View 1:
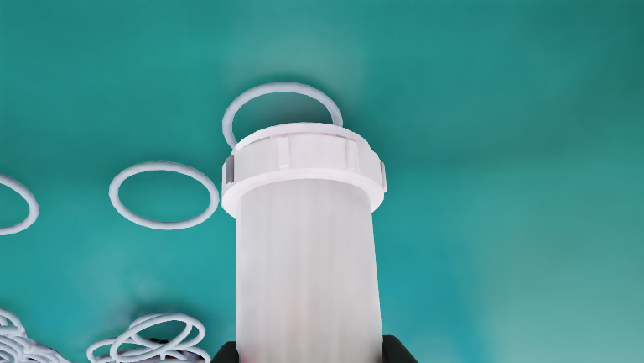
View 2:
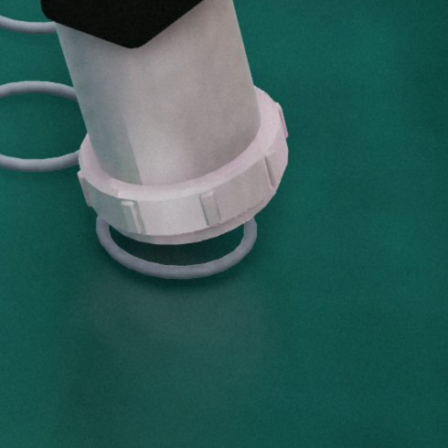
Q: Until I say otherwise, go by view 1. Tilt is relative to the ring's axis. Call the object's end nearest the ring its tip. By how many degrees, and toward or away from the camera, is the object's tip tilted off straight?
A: 15 degrees, toward the camera.
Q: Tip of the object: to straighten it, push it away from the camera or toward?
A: Away
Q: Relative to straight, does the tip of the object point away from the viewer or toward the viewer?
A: toward
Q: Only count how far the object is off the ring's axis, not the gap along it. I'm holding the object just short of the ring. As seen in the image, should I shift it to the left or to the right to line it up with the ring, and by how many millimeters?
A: To the left, 3.4 mm
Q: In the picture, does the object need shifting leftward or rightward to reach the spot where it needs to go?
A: It needs shifting leftward.
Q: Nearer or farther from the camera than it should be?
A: nearer
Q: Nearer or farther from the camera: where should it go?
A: farther
